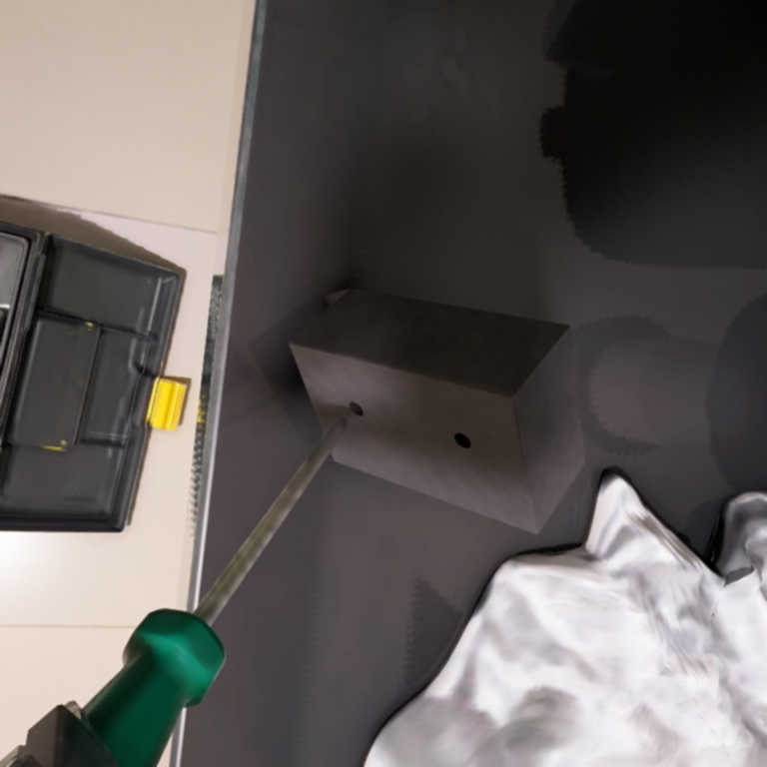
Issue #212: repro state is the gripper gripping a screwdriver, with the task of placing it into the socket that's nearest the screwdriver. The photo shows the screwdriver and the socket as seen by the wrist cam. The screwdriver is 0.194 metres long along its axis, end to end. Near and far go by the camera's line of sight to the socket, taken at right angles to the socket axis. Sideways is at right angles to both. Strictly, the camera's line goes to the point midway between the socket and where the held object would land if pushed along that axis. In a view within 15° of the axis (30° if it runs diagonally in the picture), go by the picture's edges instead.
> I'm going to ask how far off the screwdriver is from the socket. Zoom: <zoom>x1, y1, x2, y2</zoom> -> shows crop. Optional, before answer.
<zoom>250, 390, 370, 510</zoom>
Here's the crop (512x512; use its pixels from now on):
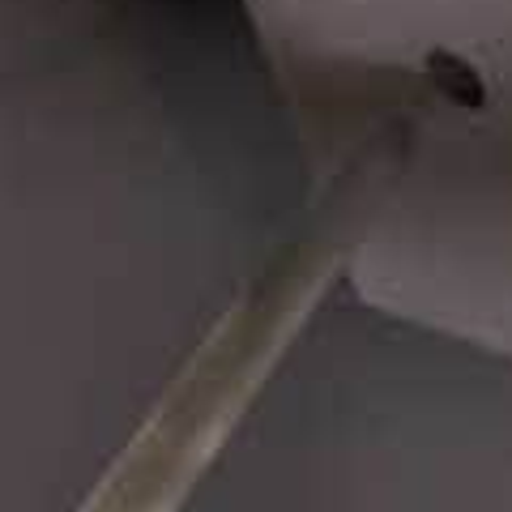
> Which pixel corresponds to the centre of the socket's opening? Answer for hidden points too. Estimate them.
[455, 79]
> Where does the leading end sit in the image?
[398, 133]
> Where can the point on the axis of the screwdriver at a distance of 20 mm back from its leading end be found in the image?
[306, 264]
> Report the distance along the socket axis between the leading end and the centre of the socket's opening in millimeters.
7 mm
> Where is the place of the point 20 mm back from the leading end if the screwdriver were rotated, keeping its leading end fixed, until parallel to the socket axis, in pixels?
[224, 308]
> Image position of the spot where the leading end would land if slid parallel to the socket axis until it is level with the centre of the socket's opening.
[453, 77]
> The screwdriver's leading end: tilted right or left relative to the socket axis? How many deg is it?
5° left
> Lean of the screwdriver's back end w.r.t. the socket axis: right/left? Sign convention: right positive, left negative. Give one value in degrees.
5
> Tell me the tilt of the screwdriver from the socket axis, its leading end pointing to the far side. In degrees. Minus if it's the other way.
28
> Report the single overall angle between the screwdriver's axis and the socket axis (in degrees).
28
